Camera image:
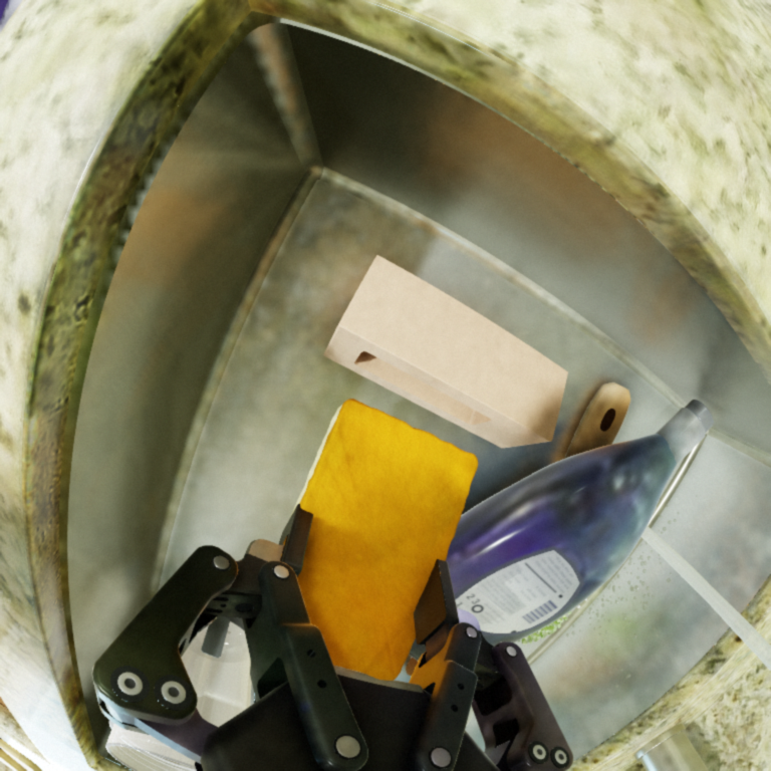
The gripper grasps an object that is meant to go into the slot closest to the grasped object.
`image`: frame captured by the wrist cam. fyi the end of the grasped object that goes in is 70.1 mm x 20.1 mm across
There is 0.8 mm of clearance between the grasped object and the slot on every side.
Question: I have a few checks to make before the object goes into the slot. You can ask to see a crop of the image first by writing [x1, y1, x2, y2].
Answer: [120, 260, 570, 710]
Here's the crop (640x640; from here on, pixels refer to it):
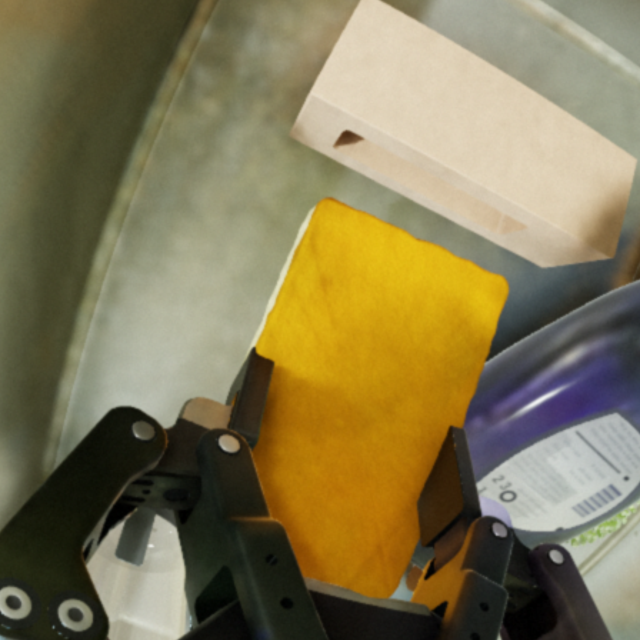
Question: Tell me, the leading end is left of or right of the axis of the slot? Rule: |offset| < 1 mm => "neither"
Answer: right
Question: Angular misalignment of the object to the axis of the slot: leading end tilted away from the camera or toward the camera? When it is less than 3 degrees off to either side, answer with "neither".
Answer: neither
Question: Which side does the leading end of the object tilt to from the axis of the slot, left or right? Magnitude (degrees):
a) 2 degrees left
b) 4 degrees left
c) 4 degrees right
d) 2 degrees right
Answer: a
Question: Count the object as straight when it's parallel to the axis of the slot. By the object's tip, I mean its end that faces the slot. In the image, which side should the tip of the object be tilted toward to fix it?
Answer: Right
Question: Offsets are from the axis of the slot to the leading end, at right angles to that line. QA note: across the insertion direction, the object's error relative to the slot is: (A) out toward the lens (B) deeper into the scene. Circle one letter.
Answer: A
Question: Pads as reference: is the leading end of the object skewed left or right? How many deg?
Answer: 1 degree left
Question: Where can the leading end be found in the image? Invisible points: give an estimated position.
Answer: [414, 241]
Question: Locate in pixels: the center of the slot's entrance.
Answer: [430, 187]
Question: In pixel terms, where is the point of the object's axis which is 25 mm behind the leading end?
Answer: [387, 312]
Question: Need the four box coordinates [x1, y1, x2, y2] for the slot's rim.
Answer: [330, 128, 530, 235]
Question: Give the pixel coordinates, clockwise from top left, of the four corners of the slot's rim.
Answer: [345, 128], [530, 227], [499, 235], [330, 147]
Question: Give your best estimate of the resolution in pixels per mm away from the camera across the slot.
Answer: 1.0
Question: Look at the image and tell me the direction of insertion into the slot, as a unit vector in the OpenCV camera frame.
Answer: [0.38, -0.86, 0.32]
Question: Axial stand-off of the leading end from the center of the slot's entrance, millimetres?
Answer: 20.5 mm
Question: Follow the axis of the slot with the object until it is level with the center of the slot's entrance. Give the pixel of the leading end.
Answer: [436, 186]
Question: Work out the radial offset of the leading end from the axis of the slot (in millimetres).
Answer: 3.5
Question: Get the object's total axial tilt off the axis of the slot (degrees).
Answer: 2
